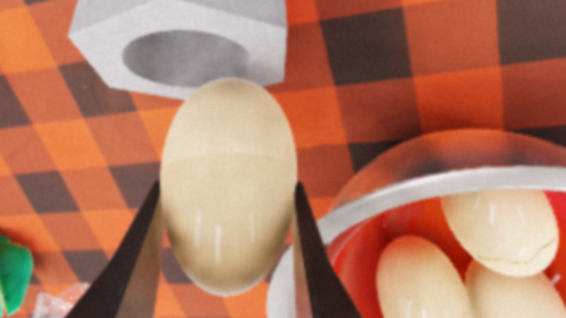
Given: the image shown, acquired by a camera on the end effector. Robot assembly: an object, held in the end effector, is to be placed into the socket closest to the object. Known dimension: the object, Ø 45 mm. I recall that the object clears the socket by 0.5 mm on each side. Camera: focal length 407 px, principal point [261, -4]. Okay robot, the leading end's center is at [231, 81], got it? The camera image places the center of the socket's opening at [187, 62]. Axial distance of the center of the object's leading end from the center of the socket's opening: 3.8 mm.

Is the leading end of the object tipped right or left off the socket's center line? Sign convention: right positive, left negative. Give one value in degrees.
0

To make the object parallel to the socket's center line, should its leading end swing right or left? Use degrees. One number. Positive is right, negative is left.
0

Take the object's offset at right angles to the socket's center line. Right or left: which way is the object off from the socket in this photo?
It's off to the right.

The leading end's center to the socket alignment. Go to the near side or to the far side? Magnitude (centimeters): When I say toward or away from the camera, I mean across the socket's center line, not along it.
0.78 cm to the near side

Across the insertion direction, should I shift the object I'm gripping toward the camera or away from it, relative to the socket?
I should shift it toward the camera.
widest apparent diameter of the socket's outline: 129 px
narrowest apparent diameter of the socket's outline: 57 px
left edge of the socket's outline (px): [122, 60]
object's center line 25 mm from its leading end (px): [230, 150]
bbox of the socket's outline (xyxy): [121, 30, 251, 87]
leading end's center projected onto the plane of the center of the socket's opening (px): [231, 72]
